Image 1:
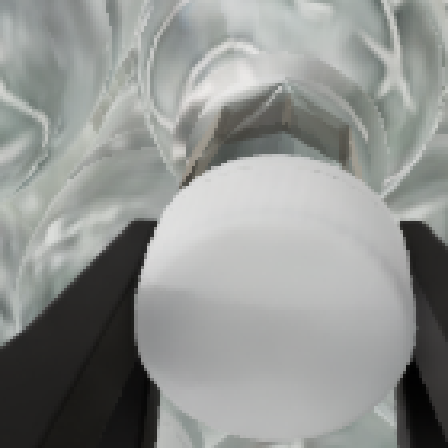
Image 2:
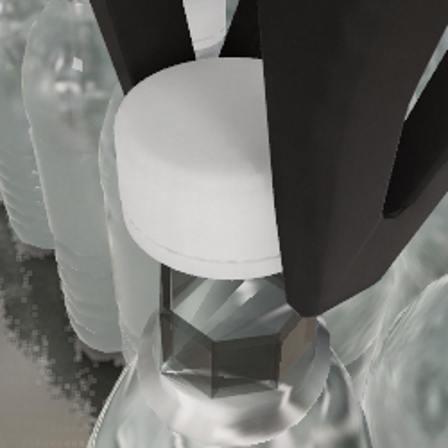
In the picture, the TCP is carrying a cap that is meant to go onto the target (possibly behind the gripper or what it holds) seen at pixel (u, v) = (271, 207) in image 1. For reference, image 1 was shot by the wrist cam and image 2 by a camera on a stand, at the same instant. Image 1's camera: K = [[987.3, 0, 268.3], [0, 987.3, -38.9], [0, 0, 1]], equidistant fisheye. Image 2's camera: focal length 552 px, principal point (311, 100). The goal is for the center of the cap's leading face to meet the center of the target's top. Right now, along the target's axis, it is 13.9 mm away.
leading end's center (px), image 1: (278, 267)
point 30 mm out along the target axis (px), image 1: (250, 346)
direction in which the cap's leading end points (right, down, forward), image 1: [0.05, -0.23, 0.97]
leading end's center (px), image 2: (236, 197)
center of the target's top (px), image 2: (239, 278)
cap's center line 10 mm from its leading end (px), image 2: (237, 135)
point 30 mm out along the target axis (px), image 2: (245, 101)
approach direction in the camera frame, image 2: [-0.09, 0.85, 0.53]
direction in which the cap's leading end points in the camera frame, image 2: [-0.09, 0.86, 0.51]
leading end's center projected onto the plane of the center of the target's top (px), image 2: (234, 269)
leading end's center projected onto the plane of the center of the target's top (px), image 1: (285, 211)
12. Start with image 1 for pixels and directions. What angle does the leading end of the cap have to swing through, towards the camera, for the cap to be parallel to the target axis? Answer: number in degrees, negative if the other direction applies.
0
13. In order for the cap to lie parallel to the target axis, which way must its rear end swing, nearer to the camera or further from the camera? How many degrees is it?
0 degrees
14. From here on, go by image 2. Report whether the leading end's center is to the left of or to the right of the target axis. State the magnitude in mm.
1 mm left
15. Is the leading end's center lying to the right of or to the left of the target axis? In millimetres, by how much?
1 mm left
